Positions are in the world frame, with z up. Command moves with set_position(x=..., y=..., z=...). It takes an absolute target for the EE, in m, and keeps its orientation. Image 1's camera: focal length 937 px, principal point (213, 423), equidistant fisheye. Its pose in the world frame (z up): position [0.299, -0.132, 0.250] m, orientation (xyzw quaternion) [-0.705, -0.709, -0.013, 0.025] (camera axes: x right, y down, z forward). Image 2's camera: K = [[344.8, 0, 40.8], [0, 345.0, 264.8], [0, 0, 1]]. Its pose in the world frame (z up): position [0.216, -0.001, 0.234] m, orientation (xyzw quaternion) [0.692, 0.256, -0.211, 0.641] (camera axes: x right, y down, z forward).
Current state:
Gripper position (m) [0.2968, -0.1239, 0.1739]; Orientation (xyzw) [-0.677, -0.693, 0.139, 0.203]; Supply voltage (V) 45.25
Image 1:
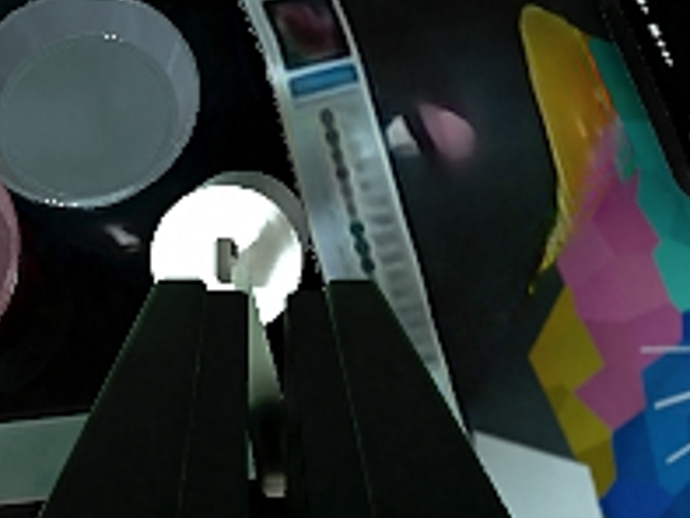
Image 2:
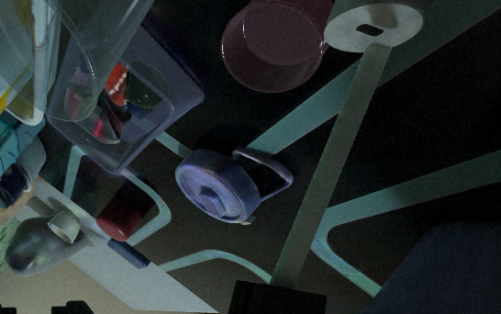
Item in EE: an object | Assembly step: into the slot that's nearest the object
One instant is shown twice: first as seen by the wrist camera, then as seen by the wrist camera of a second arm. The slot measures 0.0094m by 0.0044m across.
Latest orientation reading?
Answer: [-0.677, -0.693, 0.139, 0.203]
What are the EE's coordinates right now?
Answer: [0.2968, -0.1239, 0.1739]
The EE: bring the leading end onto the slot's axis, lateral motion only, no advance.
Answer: set_position(x=0.2935, y=-0.1278, z=0.1744)
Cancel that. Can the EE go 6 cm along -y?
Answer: set_position(x=0.2968, y=-0.1839, z=0.1739)
